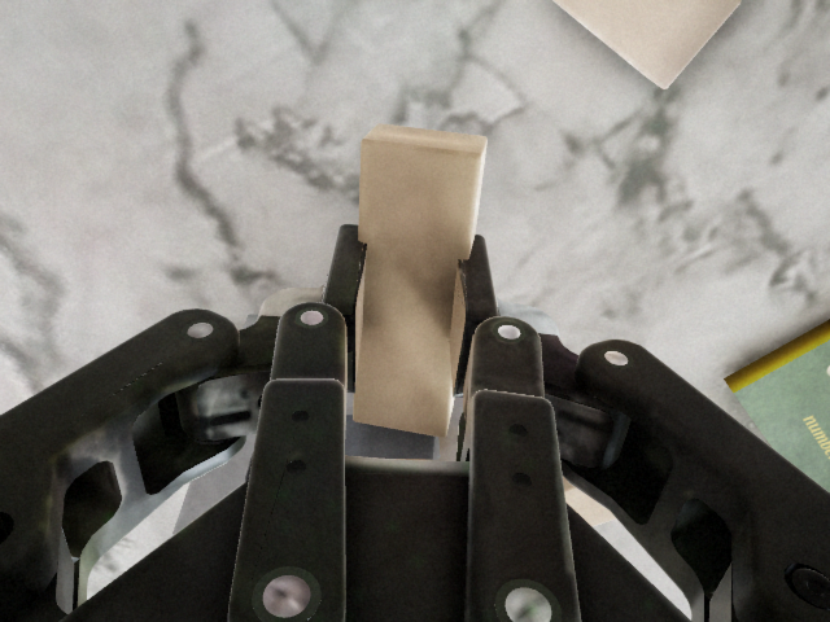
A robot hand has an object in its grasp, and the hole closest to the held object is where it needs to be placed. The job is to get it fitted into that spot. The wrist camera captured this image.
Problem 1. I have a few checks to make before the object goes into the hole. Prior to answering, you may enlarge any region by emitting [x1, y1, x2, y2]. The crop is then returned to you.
[130, 70, 640, 580]
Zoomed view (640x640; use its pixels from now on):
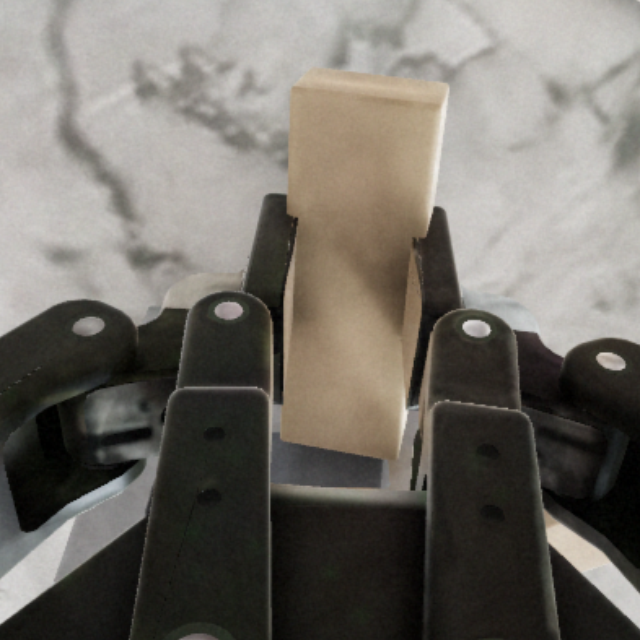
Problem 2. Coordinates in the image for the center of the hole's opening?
(324, 459)
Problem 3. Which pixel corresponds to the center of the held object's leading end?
(344, 431)
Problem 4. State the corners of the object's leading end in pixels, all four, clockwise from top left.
(296, 401), (406, 420), (397, 463), (279, 442)
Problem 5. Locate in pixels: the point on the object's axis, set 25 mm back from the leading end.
(352, 333)
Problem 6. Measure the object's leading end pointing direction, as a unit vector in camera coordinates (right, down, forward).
[-0.07, 0.86, 0.51]
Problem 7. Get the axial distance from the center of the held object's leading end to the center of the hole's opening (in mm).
0.4
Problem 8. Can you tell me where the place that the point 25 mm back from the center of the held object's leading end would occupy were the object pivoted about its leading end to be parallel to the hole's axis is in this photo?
(351, 336)
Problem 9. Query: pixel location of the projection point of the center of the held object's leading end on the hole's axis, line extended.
(324, 457)
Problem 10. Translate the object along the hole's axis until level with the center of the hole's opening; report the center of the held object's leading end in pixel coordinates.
(344, 432)
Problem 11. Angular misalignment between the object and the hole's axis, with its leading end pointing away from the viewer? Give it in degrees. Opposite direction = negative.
-2
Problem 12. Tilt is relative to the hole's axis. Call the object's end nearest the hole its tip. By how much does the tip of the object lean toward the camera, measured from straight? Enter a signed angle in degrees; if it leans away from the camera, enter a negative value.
2°
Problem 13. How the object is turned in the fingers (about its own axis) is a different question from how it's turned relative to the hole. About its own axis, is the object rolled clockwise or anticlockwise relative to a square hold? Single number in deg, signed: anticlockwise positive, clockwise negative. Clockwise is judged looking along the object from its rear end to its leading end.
-10
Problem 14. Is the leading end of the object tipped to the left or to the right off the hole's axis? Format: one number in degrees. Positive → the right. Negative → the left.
0
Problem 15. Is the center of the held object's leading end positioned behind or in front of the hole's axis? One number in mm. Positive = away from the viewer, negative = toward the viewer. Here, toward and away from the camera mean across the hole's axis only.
8.6
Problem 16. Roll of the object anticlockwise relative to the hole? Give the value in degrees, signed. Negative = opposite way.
-13
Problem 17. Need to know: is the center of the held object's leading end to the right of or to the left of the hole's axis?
Right
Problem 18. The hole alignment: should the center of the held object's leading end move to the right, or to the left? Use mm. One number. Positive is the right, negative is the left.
-3.8
